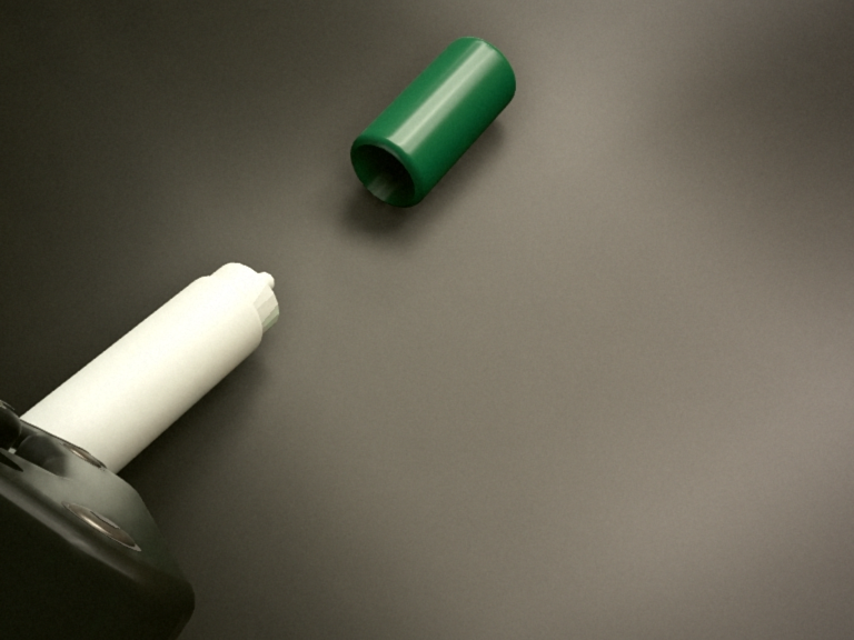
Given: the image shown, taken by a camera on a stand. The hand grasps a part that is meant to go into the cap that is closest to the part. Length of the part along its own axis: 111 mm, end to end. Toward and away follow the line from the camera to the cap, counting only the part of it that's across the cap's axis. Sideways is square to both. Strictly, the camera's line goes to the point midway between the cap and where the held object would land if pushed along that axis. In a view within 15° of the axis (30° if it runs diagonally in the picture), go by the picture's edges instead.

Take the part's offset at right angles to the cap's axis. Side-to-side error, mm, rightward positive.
-2.4 mm

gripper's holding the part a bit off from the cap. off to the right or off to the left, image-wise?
to the left

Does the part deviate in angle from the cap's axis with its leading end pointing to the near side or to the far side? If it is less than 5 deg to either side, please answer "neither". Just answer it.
Far side

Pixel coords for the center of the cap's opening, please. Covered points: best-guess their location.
x=383, y=175

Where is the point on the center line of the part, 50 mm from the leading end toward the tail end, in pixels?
x=82, y=434

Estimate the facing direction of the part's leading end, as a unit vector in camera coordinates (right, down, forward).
[0.53, -0.54, 0.65]

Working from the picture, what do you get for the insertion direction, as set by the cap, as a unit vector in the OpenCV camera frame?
[0.55, -0.67, 0.50]

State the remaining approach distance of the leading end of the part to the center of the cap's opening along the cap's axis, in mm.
35.3 mm

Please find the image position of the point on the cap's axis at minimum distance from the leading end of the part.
x=279, y=285

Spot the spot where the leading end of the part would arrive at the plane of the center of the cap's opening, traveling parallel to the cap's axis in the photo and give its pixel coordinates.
x=374, y=168
